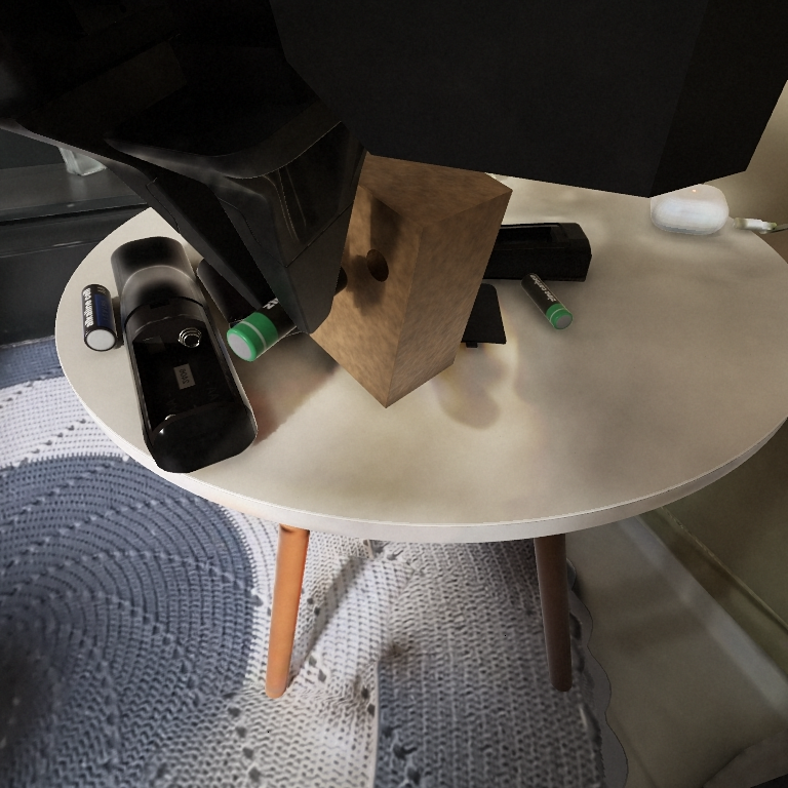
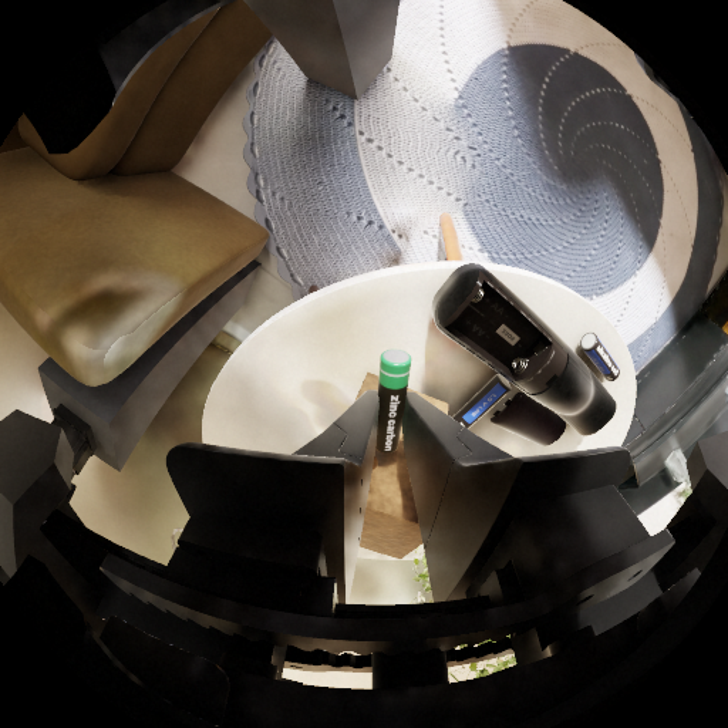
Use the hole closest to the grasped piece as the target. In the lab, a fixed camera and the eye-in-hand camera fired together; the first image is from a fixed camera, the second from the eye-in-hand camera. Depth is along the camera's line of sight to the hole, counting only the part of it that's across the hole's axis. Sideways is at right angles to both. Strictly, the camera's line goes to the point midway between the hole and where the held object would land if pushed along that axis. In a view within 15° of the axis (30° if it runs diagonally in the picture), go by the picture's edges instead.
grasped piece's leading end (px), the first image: (337, 273)
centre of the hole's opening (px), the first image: (377, 265)
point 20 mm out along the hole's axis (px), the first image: (329, 287)
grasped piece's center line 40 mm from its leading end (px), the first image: (250, 338)
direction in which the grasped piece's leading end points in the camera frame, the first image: [0.53, -0.60, 0.60]
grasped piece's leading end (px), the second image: (385, 446)
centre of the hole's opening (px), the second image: (365, 460)
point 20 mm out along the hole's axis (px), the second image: (380, 433)
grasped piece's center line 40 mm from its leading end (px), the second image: (395, 366)
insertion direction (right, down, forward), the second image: [-0.28, 0.78, 0.56]
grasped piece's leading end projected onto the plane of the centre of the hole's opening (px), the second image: (376, 463)
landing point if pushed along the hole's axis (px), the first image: (367, 260)
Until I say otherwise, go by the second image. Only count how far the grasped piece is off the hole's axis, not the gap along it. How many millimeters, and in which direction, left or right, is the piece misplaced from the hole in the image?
4.6 mm, right
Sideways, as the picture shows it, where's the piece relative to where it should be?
Too far right
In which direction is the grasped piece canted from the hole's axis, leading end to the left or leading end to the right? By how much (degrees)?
right, 14.4°
